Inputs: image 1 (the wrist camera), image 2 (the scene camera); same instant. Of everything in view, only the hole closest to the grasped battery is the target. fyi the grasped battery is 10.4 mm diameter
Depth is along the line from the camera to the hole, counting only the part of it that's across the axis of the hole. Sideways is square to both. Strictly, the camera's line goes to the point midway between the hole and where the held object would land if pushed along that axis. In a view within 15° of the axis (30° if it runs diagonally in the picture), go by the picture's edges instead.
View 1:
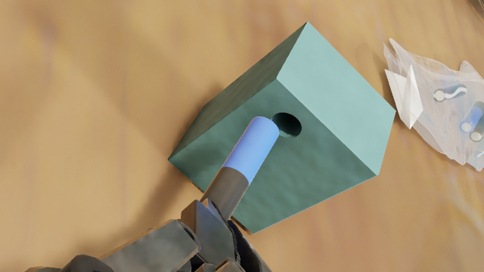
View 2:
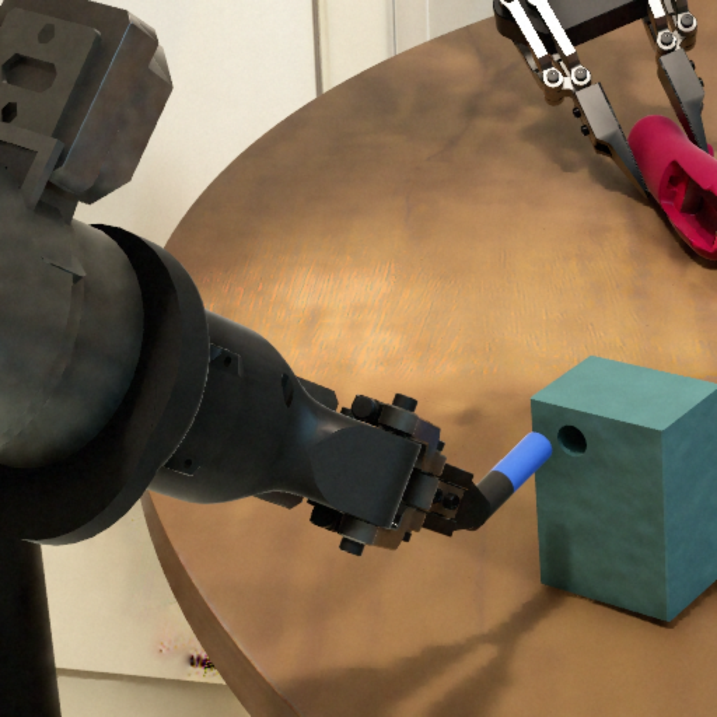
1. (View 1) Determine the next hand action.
Swing the grasped battery's back end 4° to the right and 8° nearer to the camera, pivoting on its leading end. Move the grasped battery 5.9 mm to the right and 3.7 mm further from the camera. Then push it straight in.

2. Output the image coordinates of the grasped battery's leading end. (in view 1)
(267, 125)

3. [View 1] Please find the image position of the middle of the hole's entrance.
(286, 125)

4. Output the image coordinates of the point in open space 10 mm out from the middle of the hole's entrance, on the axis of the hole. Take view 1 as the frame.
(277, 143)

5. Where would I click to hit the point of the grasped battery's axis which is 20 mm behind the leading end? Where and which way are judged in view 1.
(240, 168)

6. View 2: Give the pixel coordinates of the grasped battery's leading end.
(541, 443)

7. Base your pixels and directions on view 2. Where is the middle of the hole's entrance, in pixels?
(571, 441)

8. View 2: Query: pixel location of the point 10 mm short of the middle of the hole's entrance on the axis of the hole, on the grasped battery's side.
(555, 453)

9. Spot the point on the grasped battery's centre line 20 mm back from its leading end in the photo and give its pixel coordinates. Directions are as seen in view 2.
(507, 476)

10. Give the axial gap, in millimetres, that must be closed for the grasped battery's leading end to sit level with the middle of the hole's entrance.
7.9 mm

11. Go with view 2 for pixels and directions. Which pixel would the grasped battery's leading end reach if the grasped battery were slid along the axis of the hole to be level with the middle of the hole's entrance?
(554, 433)

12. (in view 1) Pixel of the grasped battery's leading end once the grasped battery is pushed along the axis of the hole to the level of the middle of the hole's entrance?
(274, 110)

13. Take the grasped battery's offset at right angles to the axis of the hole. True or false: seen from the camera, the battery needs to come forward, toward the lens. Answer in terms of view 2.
True
